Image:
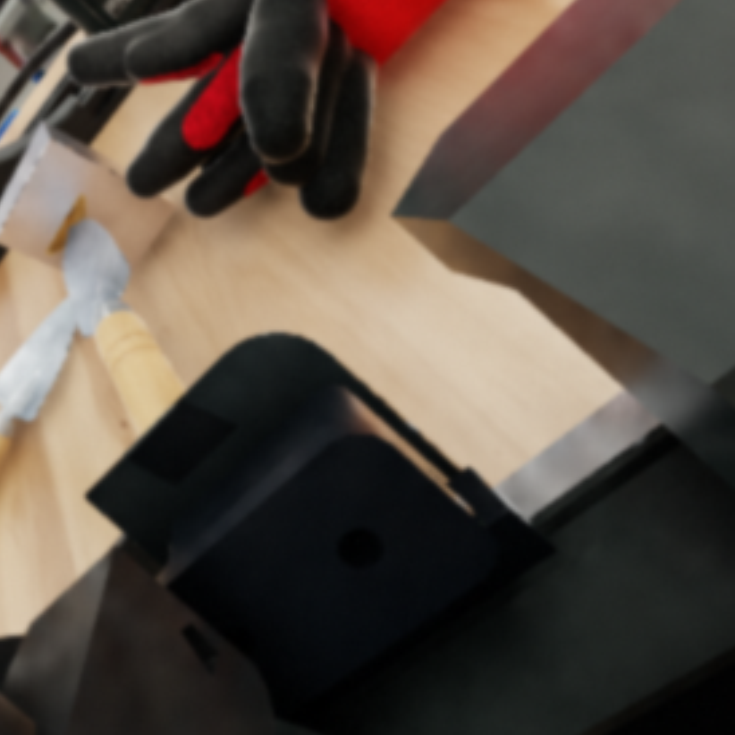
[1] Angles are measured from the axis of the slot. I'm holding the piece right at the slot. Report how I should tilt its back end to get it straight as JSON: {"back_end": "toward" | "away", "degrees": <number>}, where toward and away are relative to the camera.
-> {"back_end": "away", "degrees": 1.6}

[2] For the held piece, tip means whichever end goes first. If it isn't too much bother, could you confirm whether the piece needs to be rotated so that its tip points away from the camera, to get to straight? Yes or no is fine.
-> No

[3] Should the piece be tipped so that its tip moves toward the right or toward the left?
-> Its tip should move toward the right.

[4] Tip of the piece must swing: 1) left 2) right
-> 2
